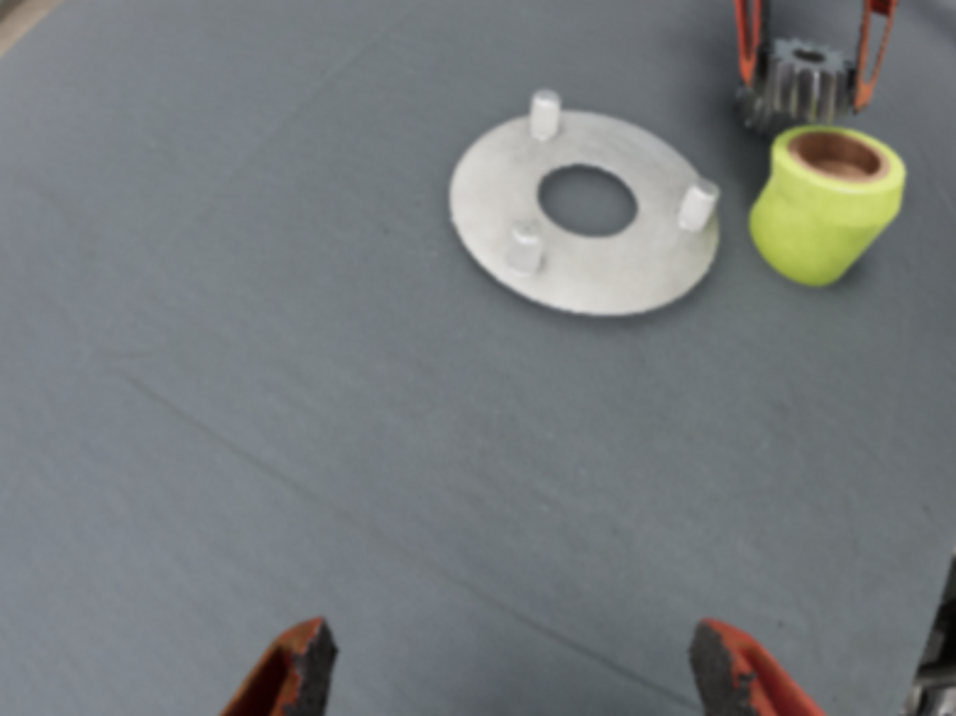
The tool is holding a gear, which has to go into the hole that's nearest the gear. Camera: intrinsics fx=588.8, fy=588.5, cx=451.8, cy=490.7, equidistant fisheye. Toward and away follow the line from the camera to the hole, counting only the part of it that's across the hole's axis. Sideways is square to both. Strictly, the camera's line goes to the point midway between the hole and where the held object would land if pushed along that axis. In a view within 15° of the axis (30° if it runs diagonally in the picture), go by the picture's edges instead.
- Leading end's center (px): (806,102)
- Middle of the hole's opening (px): (839,155)
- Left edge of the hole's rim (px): (796,147)
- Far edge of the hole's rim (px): (839,136)
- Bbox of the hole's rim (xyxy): [796, 135, 881, 177]
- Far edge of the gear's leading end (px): (807,84)
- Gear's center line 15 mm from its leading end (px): (808,74)
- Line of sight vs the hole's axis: 62.8°
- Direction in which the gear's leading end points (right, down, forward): [0.29, 0.42, 0.86]
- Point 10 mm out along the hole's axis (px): (840,137)
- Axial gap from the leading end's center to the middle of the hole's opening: 23.9 mm
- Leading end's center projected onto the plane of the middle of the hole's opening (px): (805,144)
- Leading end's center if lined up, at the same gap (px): (841,111)

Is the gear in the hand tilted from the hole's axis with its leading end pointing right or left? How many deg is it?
4.1° left

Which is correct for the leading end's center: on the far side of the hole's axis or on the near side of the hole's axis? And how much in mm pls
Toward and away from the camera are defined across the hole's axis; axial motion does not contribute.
Can't tell exactly from this view: probably between 1.0 mm to the far side and 12.0 mm to the far side. I'd look again from closer, or from another side.

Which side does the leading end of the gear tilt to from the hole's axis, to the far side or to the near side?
Far side

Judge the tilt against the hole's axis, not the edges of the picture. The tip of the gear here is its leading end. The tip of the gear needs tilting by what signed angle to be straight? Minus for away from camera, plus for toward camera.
+3.6°

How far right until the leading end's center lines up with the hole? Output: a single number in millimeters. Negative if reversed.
17.2

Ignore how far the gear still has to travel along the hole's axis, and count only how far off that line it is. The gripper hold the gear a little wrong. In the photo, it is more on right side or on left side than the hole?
Left side
